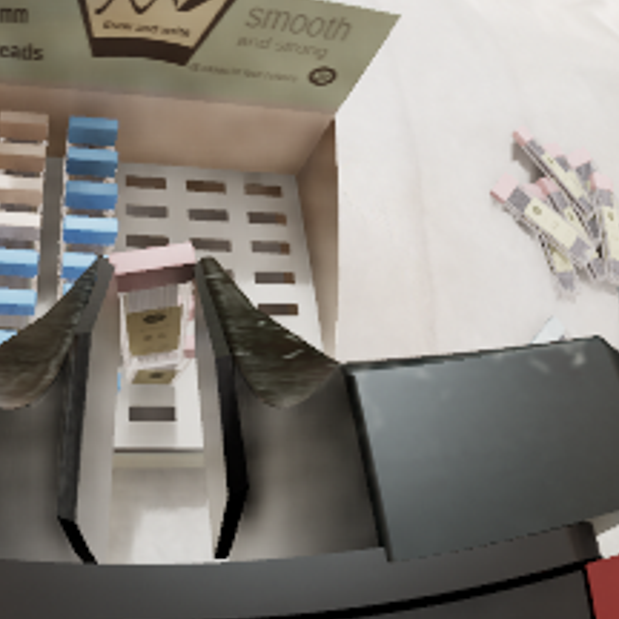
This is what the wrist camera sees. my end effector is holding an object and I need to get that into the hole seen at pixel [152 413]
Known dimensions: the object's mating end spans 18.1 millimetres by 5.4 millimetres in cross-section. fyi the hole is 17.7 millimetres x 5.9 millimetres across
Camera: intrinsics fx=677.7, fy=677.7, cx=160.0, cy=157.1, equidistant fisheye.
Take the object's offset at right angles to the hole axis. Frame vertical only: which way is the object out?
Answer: Toward the top
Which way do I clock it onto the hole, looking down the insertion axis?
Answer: Clockwise
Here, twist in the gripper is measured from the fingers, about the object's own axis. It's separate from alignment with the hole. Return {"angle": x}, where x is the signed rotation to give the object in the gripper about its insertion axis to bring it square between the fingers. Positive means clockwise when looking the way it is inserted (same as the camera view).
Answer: {"angle": 9}
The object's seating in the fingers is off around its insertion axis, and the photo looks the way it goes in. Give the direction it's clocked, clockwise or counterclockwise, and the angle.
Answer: counterclockwise, 9°
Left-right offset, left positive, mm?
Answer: 6 mm
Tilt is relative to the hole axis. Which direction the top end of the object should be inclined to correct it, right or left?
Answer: It should be inclined to the right.
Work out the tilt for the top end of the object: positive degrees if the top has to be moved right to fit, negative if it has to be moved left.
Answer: +10°
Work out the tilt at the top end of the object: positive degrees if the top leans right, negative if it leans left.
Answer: -10°
